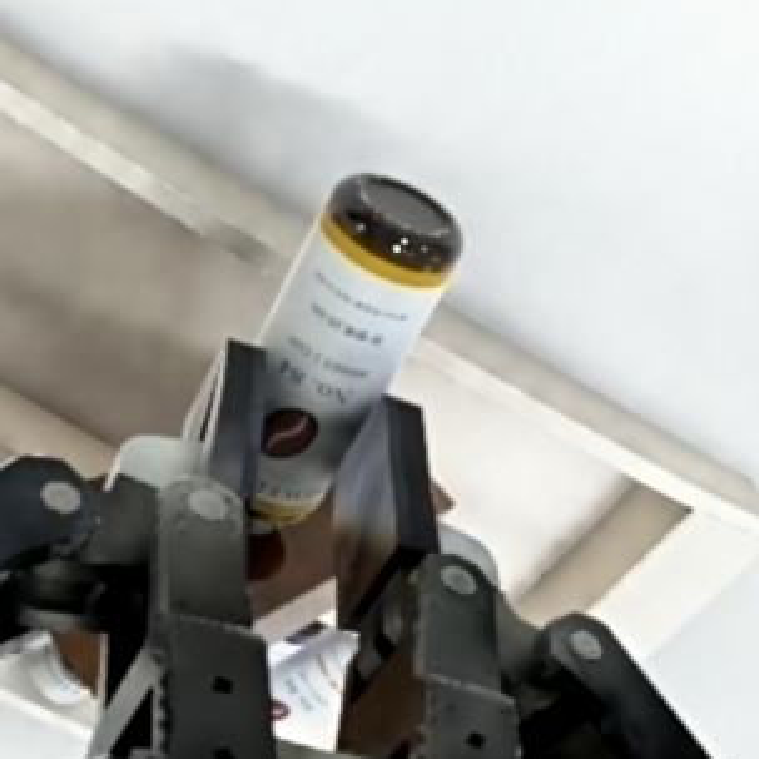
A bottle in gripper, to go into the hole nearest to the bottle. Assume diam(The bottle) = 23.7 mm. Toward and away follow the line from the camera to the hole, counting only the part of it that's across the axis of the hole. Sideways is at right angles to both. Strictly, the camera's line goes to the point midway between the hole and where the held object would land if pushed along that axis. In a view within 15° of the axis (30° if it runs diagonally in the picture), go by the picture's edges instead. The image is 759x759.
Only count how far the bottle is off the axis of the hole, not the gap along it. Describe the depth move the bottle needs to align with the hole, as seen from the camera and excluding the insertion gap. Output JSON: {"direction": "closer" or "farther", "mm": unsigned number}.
{"direction": "farther", "mm": 2}

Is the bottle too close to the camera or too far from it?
Too close

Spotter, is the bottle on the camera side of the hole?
Yes

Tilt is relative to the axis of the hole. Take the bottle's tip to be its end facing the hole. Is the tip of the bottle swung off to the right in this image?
Yes.

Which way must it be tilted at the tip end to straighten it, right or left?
left

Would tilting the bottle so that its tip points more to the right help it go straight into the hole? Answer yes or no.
no

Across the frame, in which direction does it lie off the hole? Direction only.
left

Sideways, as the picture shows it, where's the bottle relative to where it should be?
Too far left

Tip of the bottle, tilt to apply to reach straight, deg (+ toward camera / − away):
6.1°

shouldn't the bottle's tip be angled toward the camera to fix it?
yes
